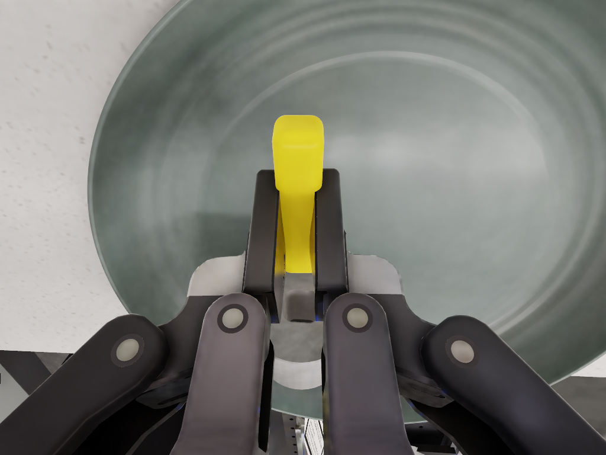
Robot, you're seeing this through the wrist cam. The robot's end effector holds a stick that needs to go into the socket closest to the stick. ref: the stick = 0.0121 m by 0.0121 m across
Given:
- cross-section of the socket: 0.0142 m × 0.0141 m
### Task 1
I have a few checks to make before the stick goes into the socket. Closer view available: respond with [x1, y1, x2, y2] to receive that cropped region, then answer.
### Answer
[190, 140, 420, 370]
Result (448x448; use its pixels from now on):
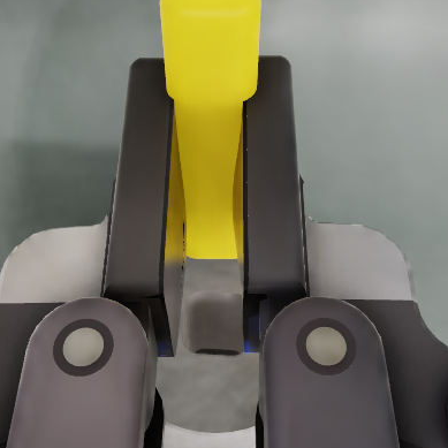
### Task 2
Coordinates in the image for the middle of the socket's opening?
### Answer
(216, 322)
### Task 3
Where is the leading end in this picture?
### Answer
(214, 237)
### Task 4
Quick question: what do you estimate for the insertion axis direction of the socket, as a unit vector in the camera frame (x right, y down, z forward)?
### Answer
[0.00, 0.61, 0.79]
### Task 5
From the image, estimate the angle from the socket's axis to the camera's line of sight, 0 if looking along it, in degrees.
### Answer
25°
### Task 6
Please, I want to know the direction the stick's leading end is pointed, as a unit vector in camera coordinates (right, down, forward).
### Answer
[0.00, 0.68, 0.73]
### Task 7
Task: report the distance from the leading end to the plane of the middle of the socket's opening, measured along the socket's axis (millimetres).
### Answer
30.0 mm
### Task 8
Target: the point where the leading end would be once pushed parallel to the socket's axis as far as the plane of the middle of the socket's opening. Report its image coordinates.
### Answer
(215, 311)
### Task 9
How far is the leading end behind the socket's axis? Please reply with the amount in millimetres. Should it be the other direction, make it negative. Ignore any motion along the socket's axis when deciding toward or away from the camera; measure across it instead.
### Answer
2.5
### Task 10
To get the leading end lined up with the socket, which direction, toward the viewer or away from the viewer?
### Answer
Toward
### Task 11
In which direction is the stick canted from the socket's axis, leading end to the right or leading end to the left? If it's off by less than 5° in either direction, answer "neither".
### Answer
neither
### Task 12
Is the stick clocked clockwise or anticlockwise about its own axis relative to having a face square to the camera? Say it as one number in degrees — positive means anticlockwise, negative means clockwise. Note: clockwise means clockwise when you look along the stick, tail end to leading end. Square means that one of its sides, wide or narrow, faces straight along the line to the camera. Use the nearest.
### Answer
-2
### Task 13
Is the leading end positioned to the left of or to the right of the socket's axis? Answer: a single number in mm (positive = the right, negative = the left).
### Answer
0.0
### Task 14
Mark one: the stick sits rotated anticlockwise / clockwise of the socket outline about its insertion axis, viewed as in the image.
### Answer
anticlockwise
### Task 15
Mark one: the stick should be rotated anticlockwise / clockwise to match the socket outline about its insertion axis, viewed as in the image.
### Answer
clockwise
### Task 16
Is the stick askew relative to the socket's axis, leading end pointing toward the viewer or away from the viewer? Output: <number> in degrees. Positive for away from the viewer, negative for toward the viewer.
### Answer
-5
